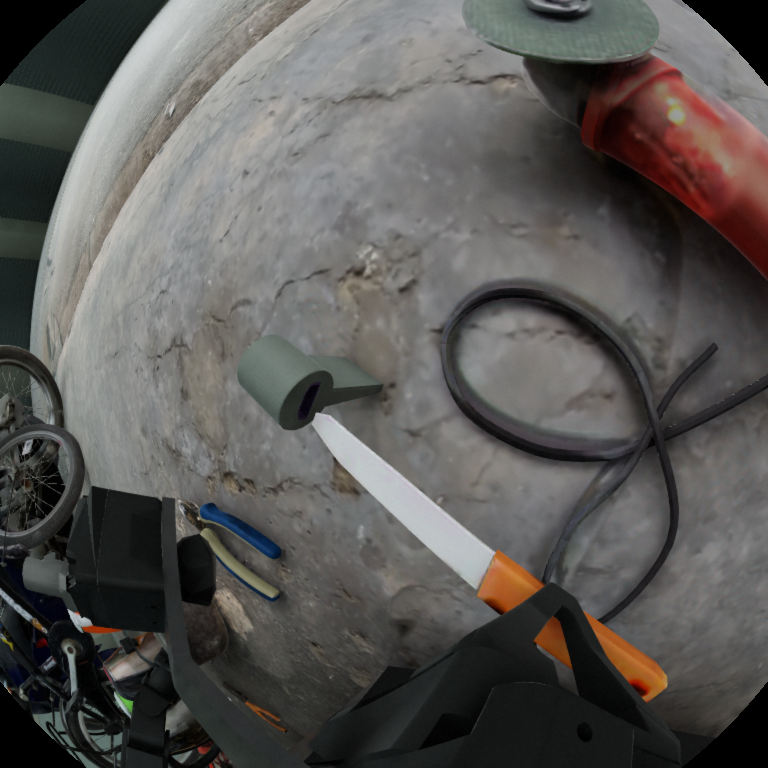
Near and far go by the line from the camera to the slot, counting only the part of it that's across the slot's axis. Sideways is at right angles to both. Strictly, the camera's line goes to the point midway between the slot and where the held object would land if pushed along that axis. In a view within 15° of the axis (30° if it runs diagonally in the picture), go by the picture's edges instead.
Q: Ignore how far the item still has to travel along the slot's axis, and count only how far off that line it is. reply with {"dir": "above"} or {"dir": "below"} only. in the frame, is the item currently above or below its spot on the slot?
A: {"dir": "below"}
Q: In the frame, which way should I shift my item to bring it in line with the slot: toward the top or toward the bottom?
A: top
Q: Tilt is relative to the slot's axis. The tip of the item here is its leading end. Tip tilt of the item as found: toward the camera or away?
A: As found, the tip is tilted 5.6° away from the camera.
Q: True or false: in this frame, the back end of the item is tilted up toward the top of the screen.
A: False
